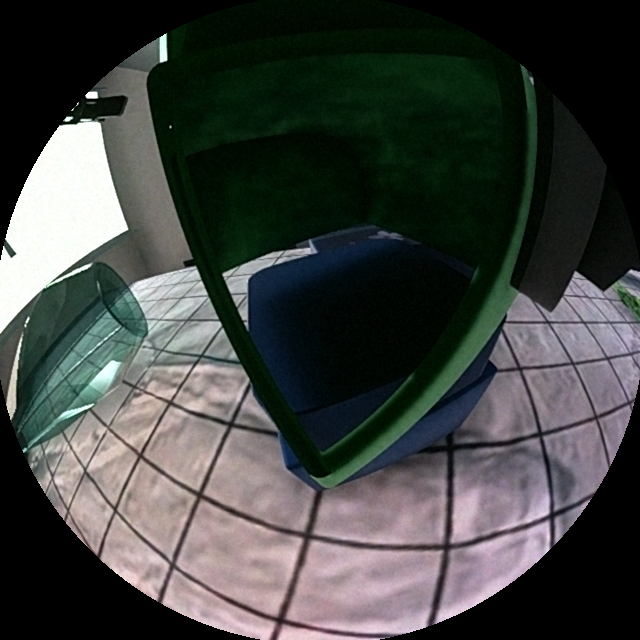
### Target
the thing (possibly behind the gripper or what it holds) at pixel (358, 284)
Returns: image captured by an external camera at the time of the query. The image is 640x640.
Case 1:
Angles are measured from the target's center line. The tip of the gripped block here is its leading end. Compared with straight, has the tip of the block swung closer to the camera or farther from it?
farther
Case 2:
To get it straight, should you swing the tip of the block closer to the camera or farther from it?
closer
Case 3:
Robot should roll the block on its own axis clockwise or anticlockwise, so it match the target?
clockwise
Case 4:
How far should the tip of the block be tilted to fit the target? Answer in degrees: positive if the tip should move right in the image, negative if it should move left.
+4°
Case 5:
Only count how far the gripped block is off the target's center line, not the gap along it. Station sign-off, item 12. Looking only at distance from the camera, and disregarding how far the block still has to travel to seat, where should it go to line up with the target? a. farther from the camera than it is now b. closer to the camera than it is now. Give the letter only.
a
